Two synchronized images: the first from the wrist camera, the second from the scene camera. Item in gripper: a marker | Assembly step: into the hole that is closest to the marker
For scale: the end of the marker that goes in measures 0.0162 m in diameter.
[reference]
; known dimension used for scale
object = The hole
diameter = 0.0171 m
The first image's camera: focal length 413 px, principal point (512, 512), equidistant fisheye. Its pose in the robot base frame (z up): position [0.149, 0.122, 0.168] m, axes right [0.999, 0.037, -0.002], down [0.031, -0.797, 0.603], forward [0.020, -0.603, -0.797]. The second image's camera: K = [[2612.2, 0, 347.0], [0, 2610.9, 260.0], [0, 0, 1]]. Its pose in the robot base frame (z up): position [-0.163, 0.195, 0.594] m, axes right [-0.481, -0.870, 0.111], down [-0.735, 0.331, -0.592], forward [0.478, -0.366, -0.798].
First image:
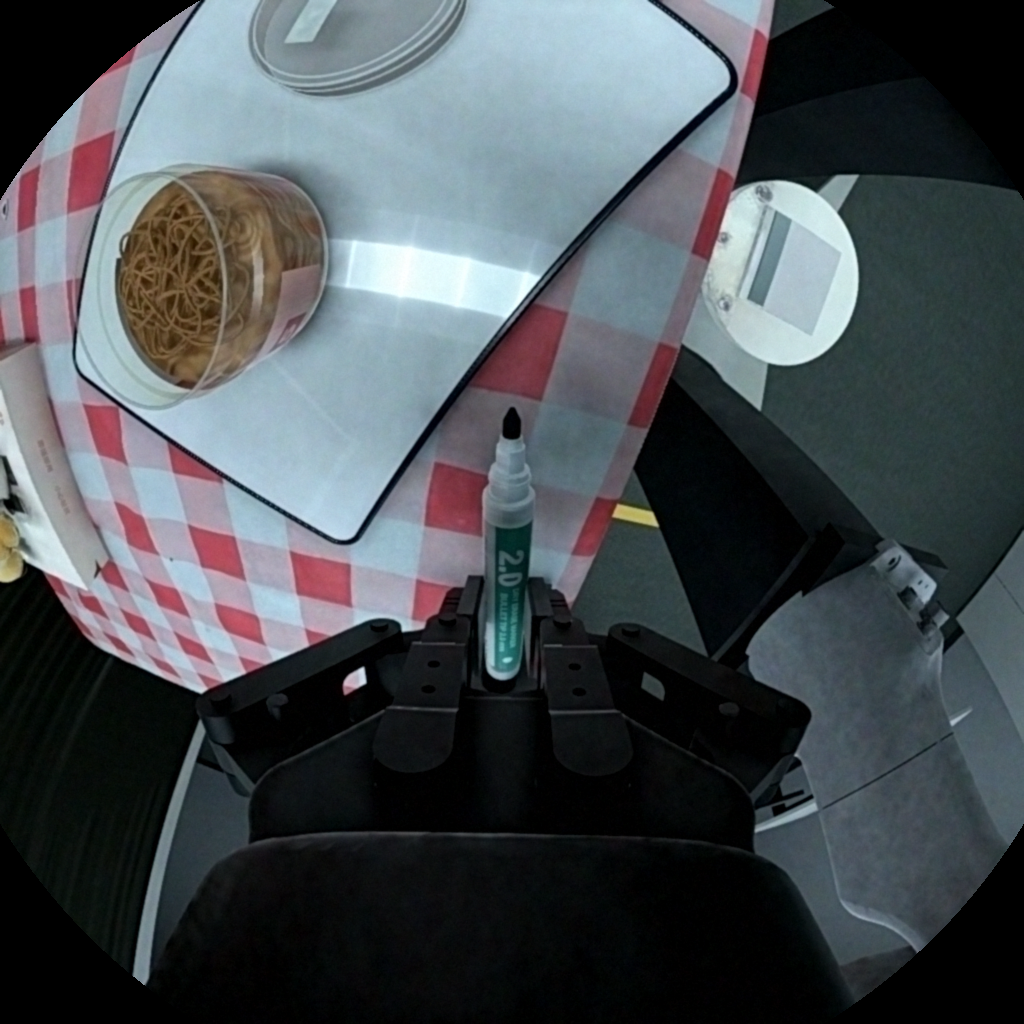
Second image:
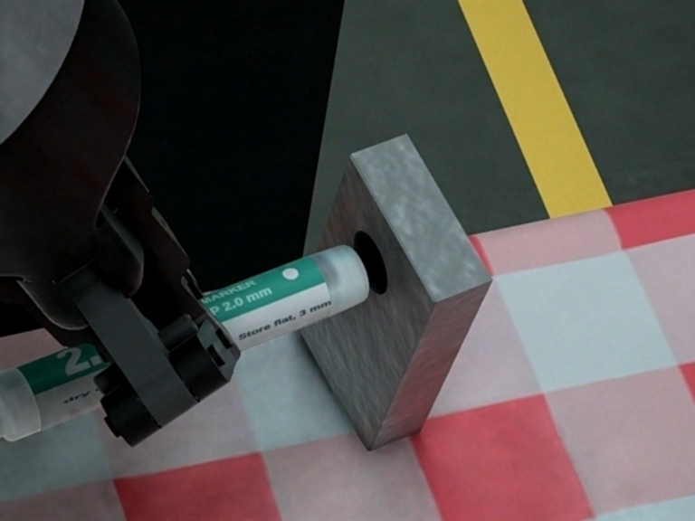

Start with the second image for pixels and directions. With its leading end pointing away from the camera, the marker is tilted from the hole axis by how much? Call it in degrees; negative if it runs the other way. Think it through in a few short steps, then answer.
If it were straight, the marker would be seen about 68° from end-on
It's seen about 69° from end-on
Its rear end leans 69 - 68 = 1° away from the camera, so its leading end points toward the camera
Answer: -1
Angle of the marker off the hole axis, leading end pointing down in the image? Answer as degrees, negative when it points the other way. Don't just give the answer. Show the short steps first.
Leading end at (356, 271)
50 mm back along its center line: (180, 340)
If it were straight, that would be at (180, 339)
The difference has a component of 1.0 px down in the image
At about 4.06 px/mm, that's 1.0 / 4.06 = 0.2 mm
Its rear end leans asin(0.2 / 50) = 0° that way
Answer: 0
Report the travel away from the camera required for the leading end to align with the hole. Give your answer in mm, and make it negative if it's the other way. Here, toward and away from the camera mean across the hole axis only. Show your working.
The second image: leading end at (356, 271), hole at (370, 262)
The first image: leading end at (502, 667), hole at (498, 678)
Let g be the gap along the axis, d the offset away from the second image's camera, and s the offset downward in the second image
s ≈ 0.9 mm
In the second image it looks 4.1 mm out along the axis: 0.93 g + 0.37 d = 4.1
In the first image it looks 5.2 mm out along the axis: 0.5 g + 0.75 d + 0.44 s = 5.2
Solving: g = 2.5 mm, d = 4.7 mm
Answer: -4.7
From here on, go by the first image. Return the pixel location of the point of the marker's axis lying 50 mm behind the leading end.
(505, 598)
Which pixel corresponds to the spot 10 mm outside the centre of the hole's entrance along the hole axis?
(499, 667)
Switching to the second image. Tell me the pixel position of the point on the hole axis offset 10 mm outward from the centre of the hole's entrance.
(335, 275)
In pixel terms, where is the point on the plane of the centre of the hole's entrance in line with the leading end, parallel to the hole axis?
(364, 268)
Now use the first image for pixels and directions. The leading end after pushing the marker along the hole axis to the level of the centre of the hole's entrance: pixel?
(502, 669)
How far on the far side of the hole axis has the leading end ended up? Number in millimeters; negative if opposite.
4.7
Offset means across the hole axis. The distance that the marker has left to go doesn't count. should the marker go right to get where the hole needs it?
no
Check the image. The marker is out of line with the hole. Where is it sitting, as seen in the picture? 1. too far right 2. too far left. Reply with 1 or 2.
1
